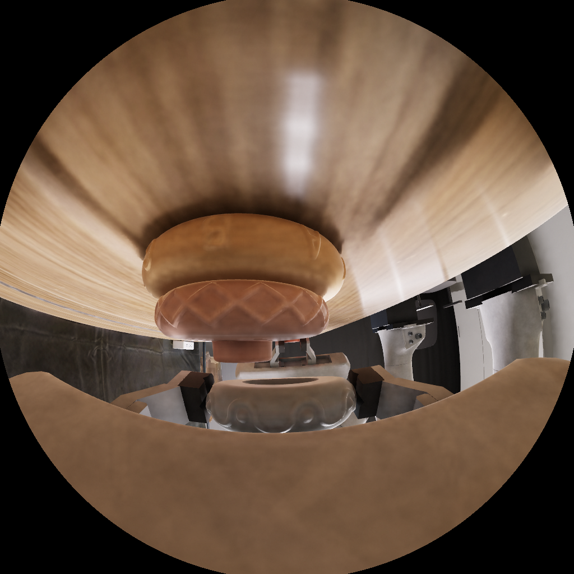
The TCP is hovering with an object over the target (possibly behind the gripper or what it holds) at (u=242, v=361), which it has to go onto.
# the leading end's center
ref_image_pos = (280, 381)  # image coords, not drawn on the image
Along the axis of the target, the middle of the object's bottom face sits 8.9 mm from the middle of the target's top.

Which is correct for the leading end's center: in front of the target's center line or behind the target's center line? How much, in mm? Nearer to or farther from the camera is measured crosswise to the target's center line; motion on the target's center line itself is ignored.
Unclear from this view: somewhere between 16.0 mm in front and 2.0 mm behind. A closer look or another angle would help.

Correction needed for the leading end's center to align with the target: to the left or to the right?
Left

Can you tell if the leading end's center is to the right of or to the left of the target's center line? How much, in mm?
Right, 15.7 mm

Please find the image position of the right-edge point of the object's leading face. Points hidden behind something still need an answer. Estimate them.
(342, 375)

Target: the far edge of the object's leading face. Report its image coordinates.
(275, 377)

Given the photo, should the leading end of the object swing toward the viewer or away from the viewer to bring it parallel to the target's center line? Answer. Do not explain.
Toward

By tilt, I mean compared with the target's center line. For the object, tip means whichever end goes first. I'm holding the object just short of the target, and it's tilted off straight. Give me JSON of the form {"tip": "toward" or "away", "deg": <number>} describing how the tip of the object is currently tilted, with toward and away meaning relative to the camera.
{"tip": "away", "deg": 5}

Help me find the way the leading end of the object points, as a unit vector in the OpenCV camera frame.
[-0.05, -0.93, 0.38]

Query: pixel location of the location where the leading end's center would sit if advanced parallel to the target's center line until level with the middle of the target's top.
(279, 360)
